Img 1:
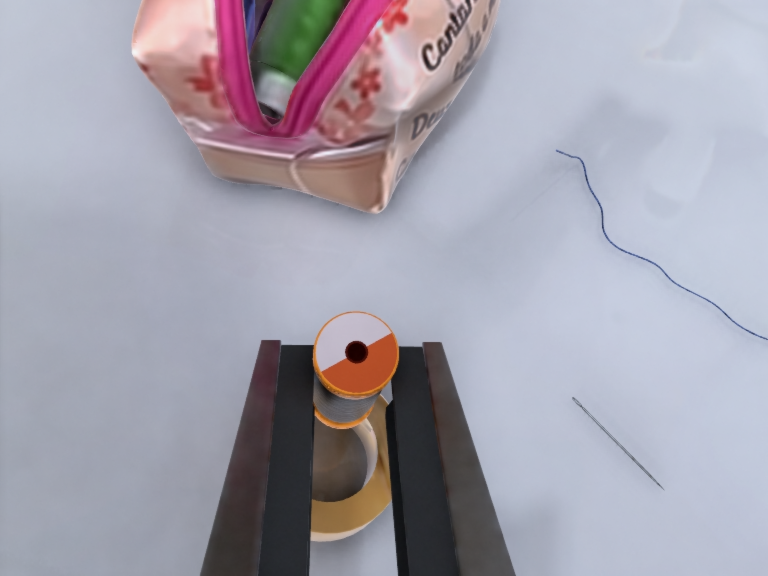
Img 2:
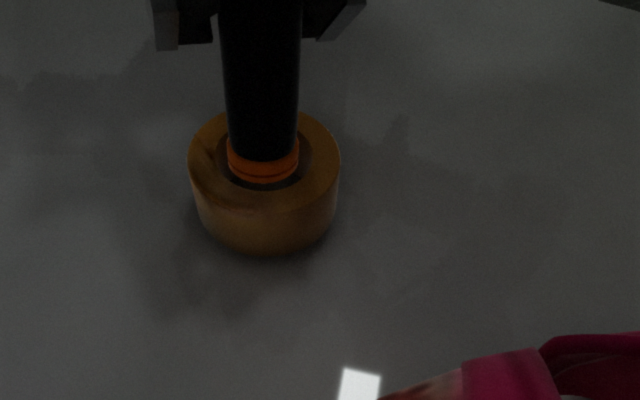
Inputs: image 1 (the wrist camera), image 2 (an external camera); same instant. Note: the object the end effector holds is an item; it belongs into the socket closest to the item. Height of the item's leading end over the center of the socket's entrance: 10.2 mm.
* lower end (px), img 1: (341, 396)
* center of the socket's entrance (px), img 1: (327, 449)
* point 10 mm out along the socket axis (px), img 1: (331, 441)
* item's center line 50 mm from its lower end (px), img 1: (354, 360)
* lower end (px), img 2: (263, 161)
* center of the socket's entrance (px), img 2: (264, 153)
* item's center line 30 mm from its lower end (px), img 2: (261, 51)
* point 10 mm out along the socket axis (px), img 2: (262, 127)
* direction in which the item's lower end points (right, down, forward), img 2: [-0.06, 0.71, 0.70]
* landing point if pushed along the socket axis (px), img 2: (265, 187)
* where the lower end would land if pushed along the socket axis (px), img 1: (337, 405)
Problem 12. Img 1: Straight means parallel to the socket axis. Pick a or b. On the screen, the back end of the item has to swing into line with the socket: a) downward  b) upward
b
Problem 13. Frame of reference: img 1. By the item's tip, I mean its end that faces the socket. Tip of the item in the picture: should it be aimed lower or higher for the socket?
lower
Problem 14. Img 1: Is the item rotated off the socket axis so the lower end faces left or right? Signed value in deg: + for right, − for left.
3.2
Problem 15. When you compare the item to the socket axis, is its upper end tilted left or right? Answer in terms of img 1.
left
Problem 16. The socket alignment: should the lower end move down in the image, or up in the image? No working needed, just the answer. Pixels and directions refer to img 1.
down
